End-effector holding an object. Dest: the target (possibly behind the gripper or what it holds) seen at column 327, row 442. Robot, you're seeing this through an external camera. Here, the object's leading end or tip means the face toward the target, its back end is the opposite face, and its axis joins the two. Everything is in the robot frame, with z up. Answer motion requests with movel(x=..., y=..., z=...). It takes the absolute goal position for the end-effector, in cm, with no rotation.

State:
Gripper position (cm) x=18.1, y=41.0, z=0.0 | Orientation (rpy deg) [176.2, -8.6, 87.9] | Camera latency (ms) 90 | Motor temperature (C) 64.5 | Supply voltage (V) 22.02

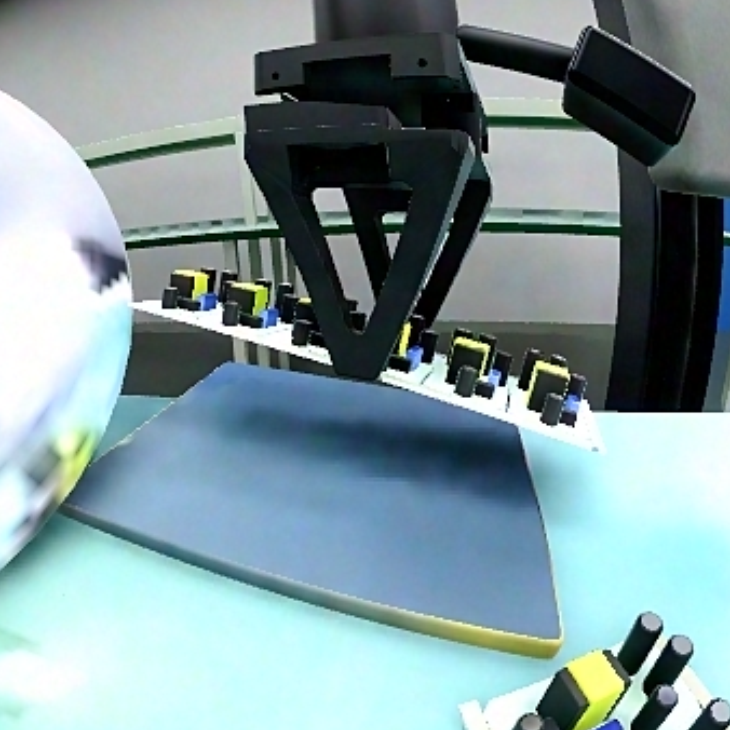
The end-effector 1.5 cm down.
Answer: movel(x=18.1, y=41.0, z=-1.5)
